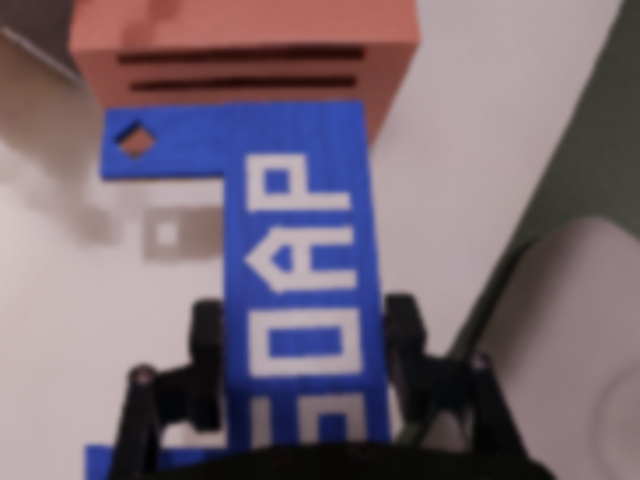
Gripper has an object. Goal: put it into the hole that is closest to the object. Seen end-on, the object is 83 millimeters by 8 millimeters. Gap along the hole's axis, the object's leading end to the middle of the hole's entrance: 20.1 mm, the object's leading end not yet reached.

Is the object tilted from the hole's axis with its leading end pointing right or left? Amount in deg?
1° right

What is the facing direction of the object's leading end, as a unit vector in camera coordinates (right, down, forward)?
[-0.04, -0.92, 0.39]

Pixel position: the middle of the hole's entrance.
(241, 55)

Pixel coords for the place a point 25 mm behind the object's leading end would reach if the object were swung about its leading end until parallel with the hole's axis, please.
(234, 182)

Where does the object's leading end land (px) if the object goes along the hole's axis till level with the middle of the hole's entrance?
(233, 54)

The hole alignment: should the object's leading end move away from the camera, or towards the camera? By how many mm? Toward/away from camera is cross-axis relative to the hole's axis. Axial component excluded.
Hard to tell from this view: somewhere between 1.0 mm towards and 9.0 mm away. I'd look again from closer, or from another side.

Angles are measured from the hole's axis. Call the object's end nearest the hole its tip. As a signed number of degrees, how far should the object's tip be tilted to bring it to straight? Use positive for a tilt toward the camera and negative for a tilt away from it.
+7°

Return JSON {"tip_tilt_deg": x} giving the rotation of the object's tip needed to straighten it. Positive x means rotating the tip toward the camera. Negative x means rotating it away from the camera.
{"tip_tilt_deg": 7}

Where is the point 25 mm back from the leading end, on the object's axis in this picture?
(233, 179)

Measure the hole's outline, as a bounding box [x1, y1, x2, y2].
[115, 46, 367, 64]
